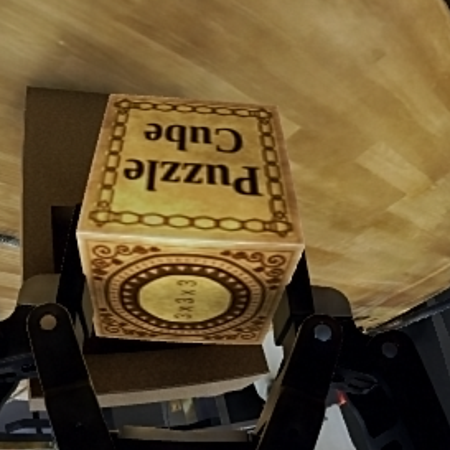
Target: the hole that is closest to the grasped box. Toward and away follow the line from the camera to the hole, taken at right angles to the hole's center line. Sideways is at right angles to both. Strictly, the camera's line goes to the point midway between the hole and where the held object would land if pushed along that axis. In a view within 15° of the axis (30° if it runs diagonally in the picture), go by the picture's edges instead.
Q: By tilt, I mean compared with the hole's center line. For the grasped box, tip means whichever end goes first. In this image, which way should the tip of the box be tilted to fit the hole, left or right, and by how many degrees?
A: Left, 16 degrees

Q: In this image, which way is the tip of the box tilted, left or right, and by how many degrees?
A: Right, 16 degrees

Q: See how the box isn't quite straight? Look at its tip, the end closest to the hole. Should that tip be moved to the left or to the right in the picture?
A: Left

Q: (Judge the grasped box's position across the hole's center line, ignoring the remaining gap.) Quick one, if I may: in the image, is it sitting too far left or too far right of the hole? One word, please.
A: right

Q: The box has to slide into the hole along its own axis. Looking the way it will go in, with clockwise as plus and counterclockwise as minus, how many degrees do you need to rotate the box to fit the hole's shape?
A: -14°

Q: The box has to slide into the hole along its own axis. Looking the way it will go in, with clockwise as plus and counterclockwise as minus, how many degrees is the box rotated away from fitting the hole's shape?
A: +14°
